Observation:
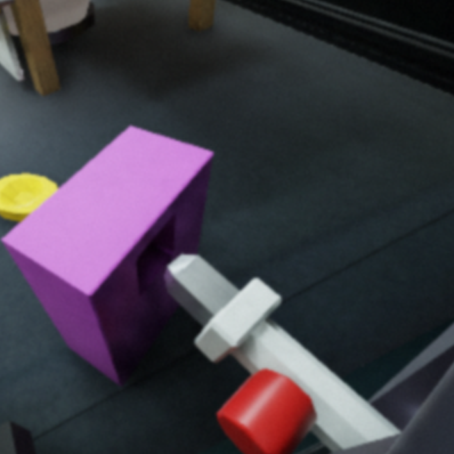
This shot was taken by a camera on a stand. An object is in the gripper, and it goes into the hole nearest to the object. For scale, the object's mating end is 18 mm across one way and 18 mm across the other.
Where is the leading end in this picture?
(172, 265)

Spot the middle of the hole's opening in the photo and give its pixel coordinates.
(157, 256)

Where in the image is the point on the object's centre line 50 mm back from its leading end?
(335, 414)

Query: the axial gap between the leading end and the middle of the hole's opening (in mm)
6.2 mm

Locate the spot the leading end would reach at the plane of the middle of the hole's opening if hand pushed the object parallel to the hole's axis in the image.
(153, 255)

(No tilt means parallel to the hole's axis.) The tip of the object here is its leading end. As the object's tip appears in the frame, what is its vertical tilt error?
Tip tilted up

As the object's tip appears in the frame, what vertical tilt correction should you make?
Tip tilted down

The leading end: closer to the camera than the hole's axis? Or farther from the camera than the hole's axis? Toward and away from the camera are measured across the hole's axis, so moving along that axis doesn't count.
closer

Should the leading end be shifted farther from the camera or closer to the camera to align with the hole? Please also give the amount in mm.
farther, 2.7 mm
